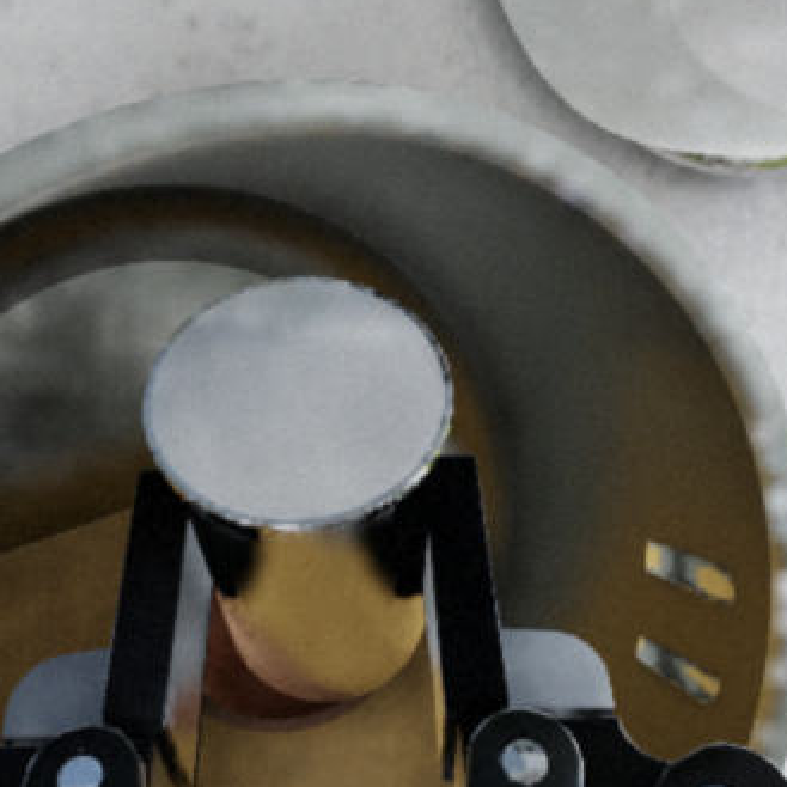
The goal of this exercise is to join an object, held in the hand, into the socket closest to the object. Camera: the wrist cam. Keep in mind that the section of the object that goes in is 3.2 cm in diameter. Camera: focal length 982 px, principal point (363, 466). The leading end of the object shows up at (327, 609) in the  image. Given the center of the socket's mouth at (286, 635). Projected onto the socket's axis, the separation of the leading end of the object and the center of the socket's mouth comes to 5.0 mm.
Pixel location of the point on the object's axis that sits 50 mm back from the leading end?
(304, 440)
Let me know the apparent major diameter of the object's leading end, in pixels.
195 px
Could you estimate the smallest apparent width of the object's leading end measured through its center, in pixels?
179 px
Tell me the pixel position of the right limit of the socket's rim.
(383, 620)
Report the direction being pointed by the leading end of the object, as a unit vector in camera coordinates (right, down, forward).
[0.03, 0.53, 0.85]
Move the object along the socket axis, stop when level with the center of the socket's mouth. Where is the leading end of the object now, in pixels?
(330, 629)
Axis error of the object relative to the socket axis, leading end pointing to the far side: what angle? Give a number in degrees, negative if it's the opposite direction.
17
